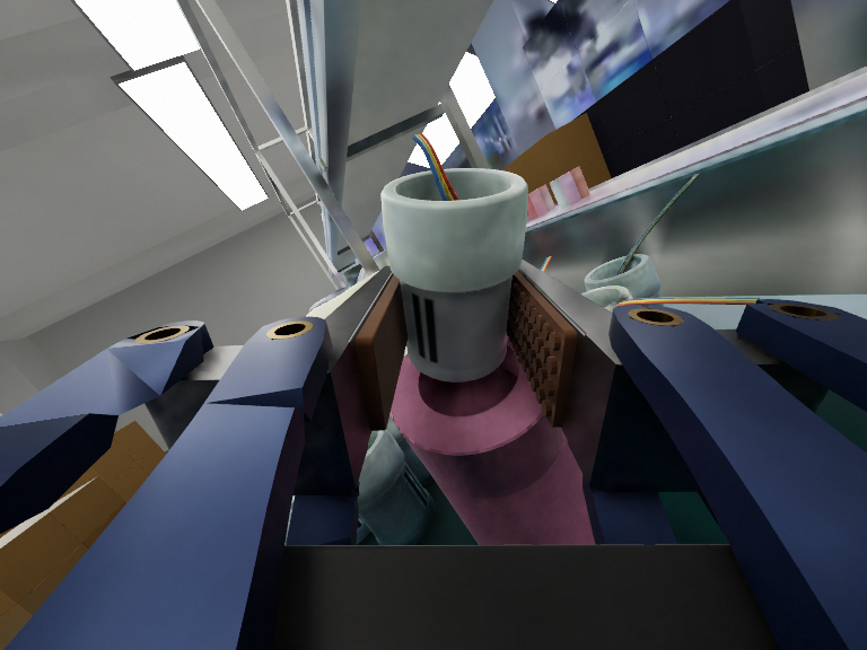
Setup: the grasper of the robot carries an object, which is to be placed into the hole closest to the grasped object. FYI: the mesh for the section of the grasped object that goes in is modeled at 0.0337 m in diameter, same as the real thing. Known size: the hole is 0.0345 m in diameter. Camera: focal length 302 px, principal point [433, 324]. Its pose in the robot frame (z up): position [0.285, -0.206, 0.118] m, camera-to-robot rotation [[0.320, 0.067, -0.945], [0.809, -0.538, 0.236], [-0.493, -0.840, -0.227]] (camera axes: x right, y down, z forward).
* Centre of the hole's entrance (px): [466, 371]
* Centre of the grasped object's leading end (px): [456, 345]
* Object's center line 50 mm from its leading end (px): [453, 193]
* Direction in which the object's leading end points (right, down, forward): [0.06, 0.79, 0.61]
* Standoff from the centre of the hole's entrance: 5.5 mm
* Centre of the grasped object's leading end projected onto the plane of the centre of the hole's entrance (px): [460, 356]

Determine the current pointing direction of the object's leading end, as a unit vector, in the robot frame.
[-0.51, -0.23, -0.83]

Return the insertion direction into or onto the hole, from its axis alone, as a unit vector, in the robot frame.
[-0.40, 0.00, -0.92]

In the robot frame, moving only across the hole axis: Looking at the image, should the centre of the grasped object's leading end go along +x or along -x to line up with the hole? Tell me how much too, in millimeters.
+x, 6.7 mm

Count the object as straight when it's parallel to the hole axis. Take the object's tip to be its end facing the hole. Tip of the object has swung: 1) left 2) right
1

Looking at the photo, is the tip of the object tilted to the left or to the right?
To the left.

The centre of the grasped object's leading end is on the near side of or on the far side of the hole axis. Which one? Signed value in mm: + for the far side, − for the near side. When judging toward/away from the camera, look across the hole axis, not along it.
7.8

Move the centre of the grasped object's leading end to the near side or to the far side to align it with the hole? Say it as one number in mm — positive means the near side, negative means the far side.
7.8
